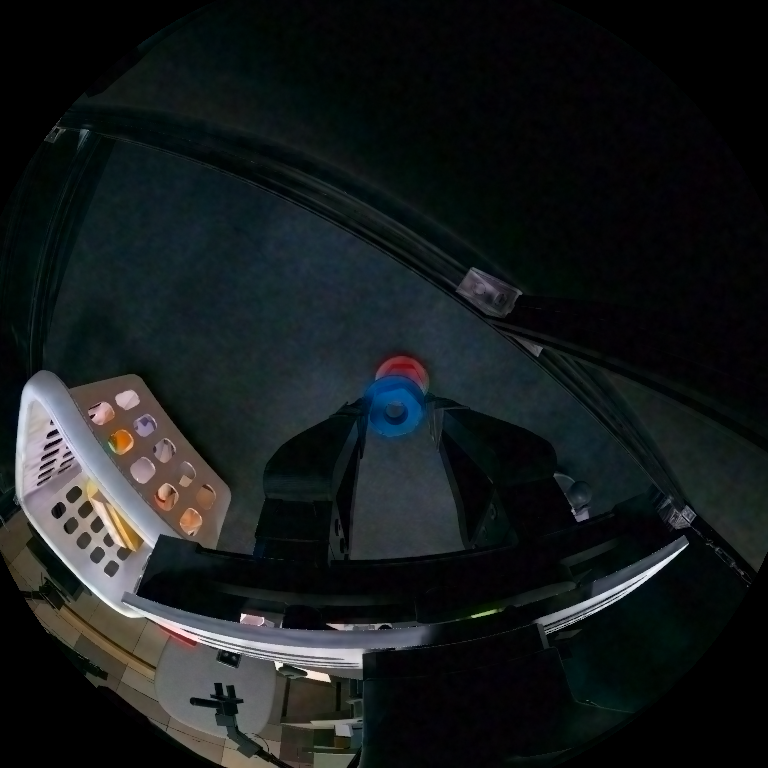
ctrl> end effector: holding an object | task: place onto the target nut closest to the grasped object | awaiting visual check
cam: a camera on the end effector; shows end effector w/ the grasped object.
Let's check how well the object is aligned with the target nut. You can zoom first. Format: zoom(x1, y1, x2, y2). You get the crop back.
zoom(340, 330, 460, 450)
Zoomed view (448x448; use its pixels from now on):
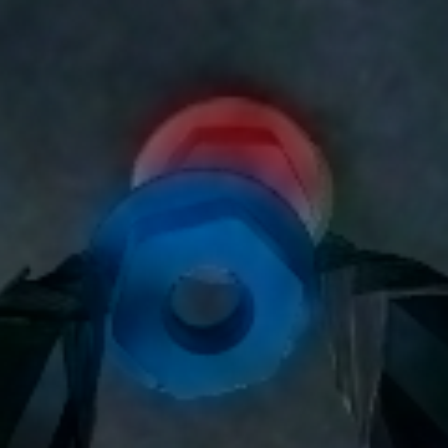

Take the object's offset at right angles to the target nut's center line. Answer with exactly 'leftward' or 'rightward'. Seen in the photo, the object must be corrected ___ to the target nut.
rightward

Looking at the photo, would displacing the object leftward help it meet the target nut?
No

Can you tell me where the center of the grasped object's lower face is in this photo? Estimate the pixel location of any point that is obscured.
(200, 282)

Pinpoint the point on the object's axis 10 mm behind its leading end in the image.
(206, 304)

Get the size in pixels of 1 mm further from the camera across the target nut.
5.7

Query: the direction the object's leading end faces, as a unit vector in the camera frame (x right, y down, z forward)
[-0.06, -0.24, 0.97]

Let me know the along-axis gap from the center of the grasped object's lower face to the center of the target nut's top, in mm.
25.8

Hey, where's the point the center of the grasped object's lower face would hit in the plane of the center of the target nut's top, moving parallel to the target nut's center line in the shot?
(187, 224)

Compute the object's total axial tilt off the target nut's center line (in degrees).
4
